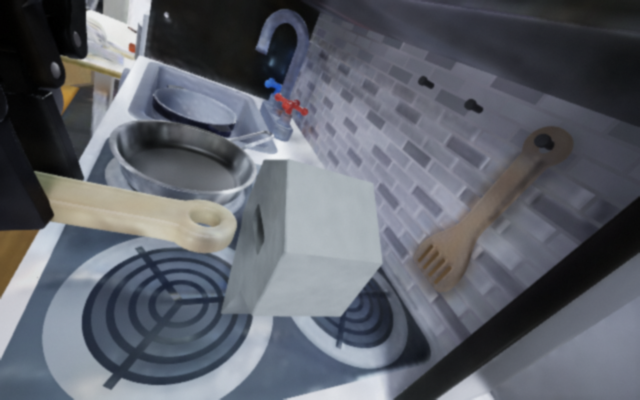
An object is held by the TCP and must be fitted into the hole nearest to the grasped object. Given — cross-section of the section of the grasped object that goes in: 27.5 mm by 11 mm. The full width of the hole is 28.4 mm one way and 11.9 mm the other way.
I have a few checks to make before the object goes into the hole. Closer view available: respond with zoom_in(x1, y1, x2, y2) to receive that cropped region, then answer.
zoom_in(0, 40, 360, 400)
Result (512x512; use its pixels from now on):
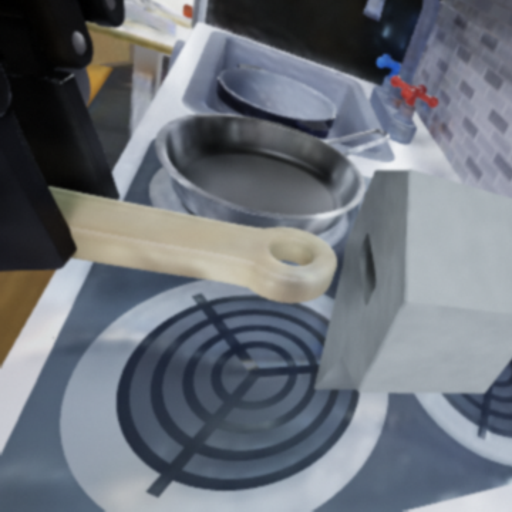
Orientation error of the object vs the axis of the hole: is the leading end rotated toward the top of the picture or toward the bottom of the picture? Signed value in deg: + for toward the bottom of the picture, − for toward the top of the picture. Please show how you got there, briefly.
Leading end at (334, 271)
50 mm back along its center line: (152, 241)
If it were straight, that would be at (148, 244)
The difference has a component of 4.4 px toward the top of the picture
At about 3.7 px/mm, that's 4.4 / 3.7 = 1.2 mm
Its back end leans asin(1.2 / 50) = 1° that way, so its leading end points toward the bottom of the picture
Answer: 1
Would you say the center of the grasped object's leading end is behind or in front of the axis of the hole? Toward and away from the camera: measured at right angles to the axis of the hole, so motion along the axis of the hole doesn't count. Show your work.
Leading end at (334, 271), hole at (366, 267)
Gap along the axis ≈ 11.7 mm
Pushed straight in, it lands at (368, 276)
Its miss has a component of 3.4 px toward the viewer
Scale that way ≈ 0.83 px/mm
Offset = 3.4 / 0.83 = 4.1 mm
Answer: in front
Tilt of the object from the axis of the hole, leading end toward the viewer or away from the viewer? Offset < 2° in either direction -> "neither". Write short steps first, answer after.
Leading end at (334, 271)
50 mm back along its center line: (152, 241)
If it were straight, that would be at (148, 244)
The difference has a component of 2.3 px away from the viewer
At about 0.73 px/mm, that's 2.3 / 0.73 = 3.2 mm
Its back end leans asin(3.2 / 50) = 4° that way, so its leading end points toward the viewer
Answer: toward
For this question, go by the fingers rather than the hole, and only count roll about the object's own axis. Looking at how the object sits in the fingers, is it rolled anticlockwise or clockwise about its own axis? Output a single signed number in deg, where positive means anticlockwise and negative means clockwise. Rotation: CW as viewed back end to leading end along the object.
6
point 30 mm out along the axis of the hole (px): (275, 253)
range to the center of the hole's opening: 14.3 cm
